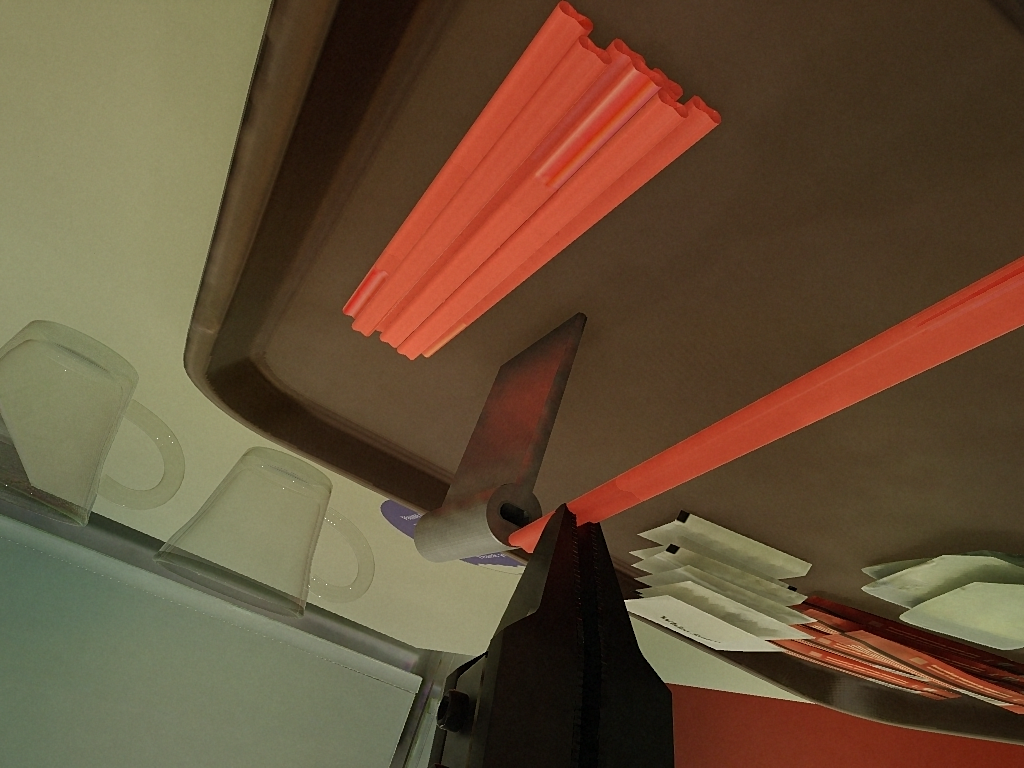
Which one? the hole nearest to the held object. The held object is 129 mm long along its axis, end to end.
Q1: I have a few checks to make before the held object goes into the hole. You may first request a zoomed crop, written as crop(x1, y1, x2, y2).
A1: crop(440, 470, 580, 610)
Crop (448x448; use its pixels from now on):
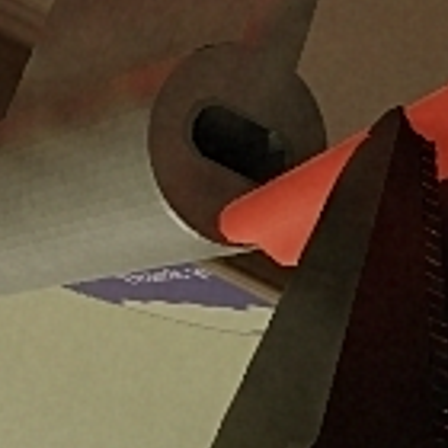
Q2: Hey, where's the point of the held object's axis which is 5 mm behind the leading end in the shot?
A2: (294, 218)
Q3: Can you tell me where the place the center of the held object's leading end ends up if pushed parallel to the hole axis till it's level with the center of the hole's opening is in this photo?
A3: (248, 237)
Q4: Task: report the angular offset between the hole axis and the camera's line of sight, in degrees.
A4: 28 degrees
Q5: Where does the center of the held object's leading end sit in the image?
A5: (261, 234)
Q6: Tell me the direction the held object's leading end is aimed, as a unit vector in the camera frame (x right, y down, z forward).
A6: [-0.42, 0.40, 0.82]
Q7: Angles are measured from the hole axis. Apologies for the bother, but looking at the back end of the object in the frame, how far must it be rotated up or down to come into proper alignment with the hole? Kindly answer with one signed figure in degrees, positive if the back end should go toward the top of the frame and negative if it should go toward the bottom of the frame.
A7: -7°
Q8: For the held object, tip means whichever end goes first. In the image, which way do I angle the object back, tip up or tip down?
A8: Tip up
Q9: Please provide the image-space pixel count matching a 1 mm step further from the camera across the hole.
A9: 12.7
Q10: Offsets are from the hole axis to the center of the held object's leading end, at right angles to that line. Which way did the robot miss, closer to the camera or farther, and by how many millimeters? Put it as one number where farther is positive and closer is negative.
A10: -1.0 mm
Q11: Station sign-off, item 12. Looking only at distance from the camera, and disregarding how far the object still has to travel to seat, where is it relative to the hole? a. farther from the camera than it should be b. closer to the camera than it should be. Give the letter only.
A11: b
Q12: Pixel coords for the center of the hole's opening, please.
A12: (239, 144)
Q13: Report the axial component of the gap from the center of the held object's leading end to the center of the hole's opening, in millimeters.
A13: 2.0 mm
